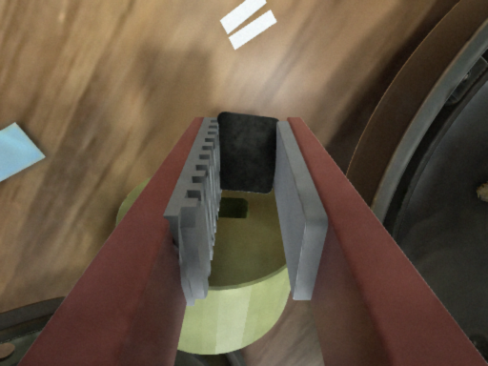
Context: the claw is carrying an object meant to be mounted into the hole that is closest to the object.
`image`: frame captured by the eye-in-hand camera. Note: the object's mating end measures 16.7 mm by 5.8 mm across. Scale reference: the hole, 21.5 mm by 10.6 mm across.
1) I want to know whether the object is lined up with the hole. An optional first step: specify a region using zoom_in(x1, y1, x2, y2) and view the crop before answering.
zoom_in(130, 90, 340, 300)
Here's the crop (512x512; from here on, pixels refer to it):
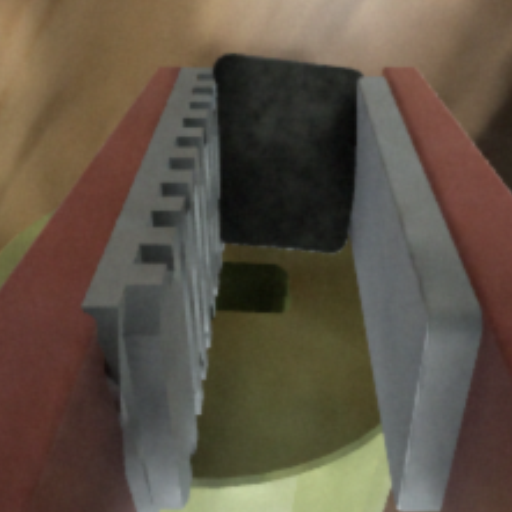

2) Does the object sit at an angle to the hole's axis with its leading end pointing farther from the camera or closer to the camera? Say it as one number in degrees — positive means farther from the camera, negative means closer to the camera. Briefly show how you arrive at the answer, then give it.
If it were straight, the object would be seen about 55° from end-on
It's seen about 73° from end-on
Its back end leans 73 - 55 = 18° farther from the camera, so its leading end points closer to the camera
Answer: -18

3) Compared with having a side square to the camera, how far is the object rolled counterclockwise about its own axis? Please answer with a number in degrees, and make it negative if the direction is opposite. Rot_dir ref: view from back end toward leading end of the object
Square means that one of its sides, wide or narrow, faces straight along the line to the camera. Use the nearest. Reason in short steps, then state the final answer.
Across its leading end, its midline runs from [211, 243] to [344, 253]
Square to the camera, that would run from [211, 242] to [344, 254]
So it's rolled about 2° counterclockwise
Answer: +2

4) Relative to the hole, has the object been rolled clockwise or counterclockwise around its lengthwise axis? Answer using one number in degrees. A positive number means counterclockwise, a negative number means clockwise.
-4

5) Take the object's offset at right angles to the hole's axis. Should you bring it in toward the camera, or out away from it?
Out away from it

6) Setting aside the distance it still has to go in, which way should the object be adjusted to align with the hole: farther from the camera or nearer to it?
Farther
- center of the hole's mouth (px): [211, 284]
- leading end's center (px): [278, 248]
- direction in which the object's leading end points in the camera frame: [-0.08, 0.96, 0.25]
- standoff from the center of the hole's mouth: 11.6 mm
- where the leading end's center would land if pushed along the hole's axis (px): [269, 322]
